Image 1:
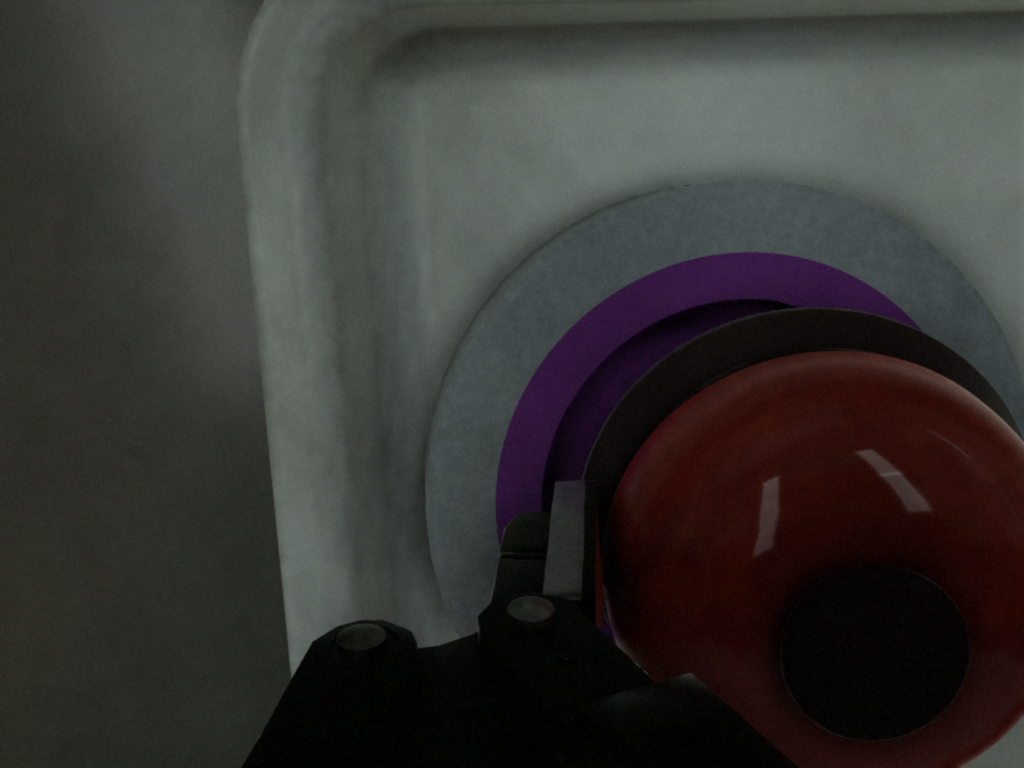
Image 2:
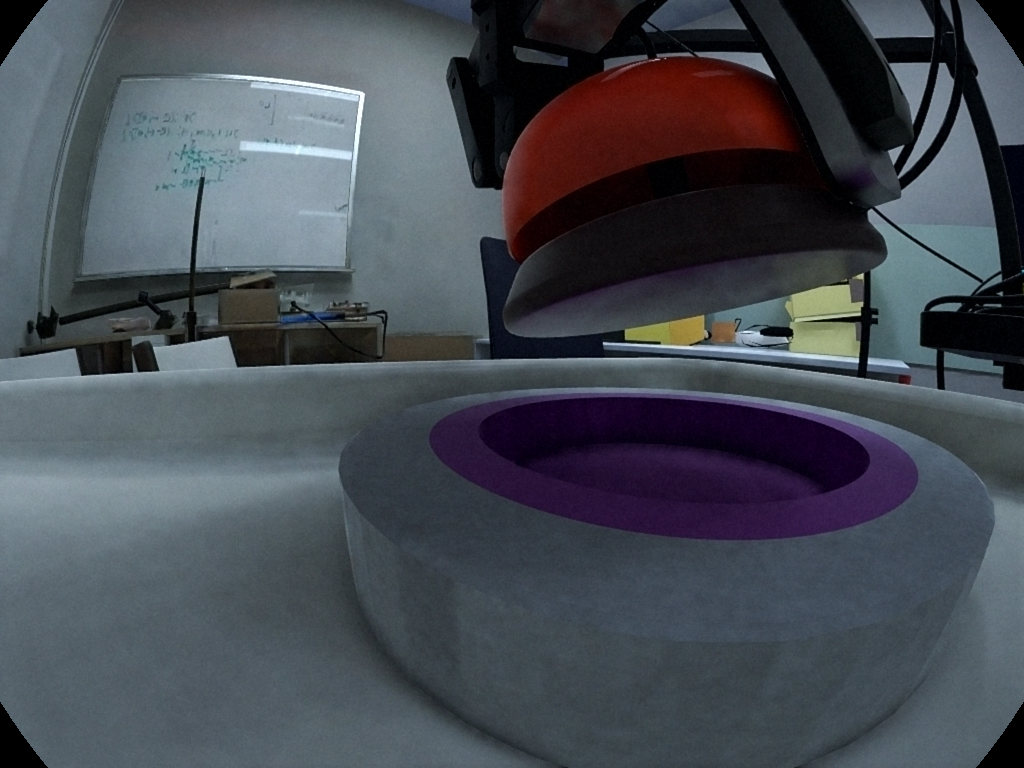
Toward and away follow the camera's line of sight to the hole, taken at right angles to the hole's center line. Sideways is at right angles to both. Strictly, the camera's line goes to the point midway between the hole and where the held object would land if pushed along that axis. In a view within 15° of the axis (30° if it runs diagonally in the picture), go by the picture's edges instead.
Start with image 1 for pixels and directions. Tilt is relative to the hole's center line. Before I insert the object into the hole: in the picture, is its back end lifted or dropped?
Dropped

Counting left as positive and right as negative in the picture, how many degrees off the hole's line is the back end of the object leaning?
9°

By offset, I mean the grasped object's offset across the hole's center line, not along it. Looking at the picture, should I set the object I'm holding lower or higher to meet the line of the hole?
lower

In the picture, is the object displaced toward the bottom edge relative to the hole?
No

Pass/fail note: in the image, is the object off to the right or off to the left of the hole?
Off to the right
